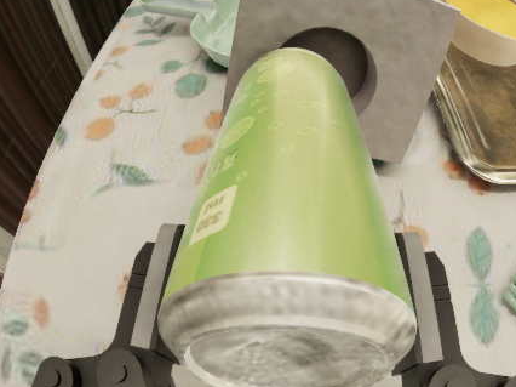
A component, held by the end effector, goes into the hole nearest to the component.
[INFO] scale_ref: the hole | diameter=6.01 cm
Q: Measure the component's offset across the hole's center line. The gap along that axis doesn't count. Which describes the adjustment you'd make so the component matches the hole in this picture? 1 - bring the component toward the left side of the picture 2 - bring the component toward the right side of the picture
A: 2
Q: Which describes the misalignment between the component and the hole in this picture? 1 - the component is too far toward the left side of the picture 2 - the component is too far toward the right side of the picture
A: 1
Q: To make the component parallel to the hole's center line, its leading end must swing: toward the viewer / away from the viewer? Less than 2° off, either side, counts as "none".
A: none
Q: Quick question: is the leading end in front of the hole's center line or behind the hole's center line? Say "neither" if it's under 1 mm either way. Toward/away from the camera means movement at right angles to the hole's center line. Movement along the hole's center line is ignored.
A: behind
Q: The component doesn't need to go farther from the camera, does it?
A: No, it doesn't.
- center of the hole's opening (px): (323, 80)
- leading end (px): (292, 97)
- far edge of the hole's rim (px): (327, 129)
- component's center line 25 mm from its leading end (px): (291, 117)
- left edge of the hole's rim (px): (269, 86)
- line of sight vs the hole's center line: 19.4°
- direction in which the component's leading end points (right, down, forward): [0.03, -0.57, 0.82]
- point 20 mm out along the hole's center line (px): (326, 93)
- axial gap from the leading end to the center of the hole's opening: 6.1 mm
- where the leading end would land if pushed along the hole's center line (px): (292, 93)
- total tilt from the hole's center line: 1.2°
